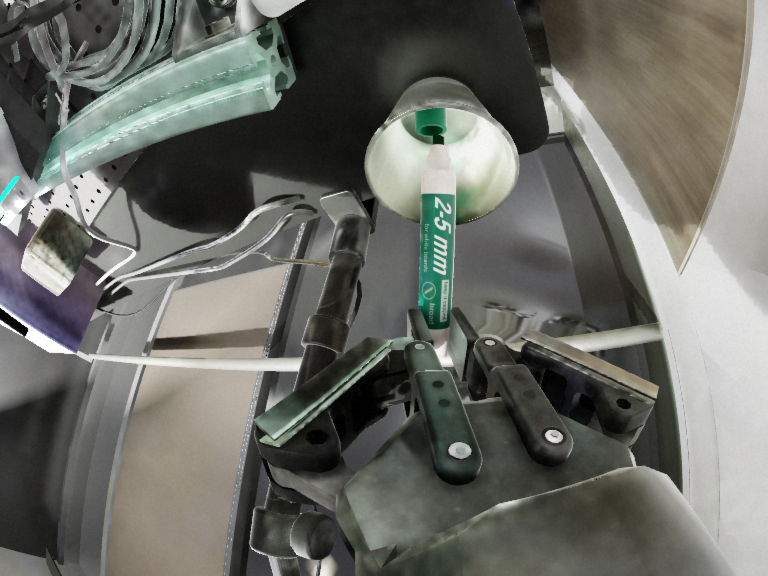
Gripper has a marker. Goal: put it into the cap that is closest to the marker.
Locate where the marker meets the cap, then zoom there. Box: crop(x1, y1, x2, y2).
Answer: crop(380, 110, 490, 220)
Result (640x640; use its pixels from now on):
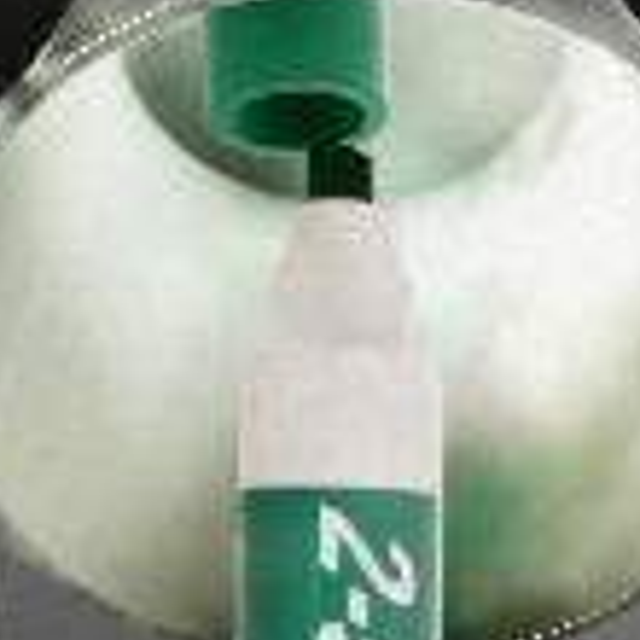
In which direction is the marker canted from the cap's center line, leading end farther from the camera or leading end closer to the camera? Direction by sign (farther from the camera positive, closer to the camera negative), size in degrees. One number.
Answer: -10.5
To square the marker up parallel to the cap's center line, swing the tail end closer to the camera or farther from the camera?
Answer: closer
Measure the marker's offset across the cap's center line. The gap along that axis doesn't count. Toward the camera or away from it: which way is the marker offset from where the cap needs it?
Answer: Toward
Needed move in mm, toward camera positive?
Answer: -9.5 mm
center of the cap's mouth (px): (299, 120)
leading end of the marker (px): (333, 135)
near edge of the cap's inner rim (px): (296, 90)
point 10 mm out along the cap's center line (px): (306, 220)
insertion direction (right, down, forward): [-0.02, -1.00, -0.02]
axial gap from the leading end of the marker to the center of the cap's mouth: 6.1 mm
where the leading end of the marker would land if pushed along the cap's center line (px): (328, 72)
